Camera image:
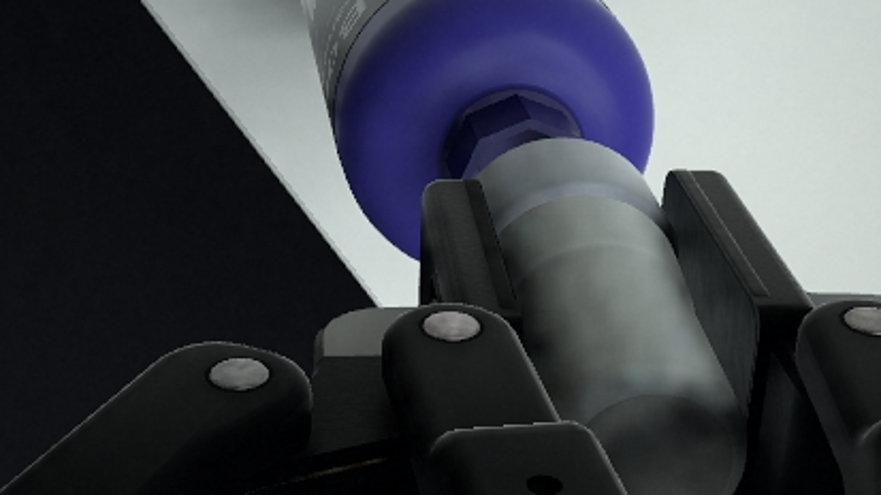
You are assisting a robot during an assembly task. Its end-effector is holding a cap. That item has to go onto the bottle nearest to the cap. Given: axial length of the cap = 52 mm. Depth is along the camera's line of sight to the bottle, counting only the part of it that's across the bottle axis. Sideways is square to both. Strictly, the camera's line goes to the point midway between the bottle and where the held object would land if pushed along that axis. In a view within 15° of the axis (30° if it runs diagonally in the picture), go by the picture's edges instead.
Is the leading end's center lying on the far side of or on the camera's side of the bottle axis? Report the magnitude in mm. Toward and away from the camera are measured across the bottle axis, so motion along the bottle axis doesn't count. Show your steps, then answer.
Leading end at (553, 233), bottle at (527, 184)
Gap along the axis ≈ 29.6 mm
Pushed straight on, it lands at (508, 149)
Its miss has a component of 40.5 px towards the camera
Scale that way ≈ 6.55 px/mm
Offset = 40.5 / 6.55 = 6.2 mm
So: camera's side, 6.2 mm
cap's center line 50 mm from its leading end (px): (645, 458)
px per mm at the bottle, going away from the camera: 6.5
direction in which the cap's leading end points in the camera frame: [-0.03, -0.42, 0.91]
